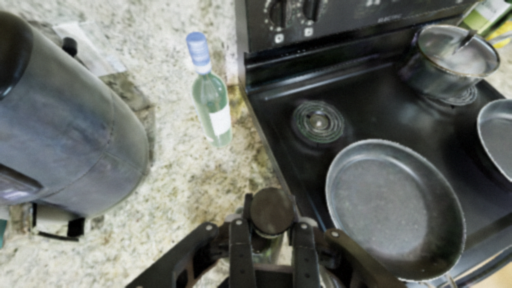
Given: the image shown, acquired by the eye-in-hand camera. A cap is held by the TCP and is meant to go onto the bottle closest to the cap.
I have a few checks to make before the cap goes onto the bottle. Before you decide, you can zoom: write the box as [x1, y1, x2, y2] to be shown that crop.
[200, 168, 320, 288]
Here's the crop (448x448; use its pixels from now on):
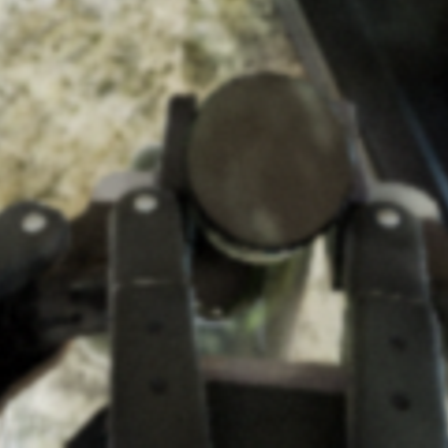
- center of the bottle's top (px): (218, 261)
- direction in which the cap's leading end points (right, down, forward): [0.01, 0.47, 0.88]

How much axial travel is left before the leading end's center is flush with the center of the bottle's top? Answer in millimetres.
Unclear when looking along the axis: probably 25 to 45 mm. A side view would settle it.
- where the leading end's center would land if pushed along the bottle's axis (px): (247, 197)
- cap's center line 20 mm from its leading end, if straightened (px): (270, 172)

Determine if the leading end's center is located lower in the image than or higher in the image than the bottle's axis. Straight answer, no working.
higher
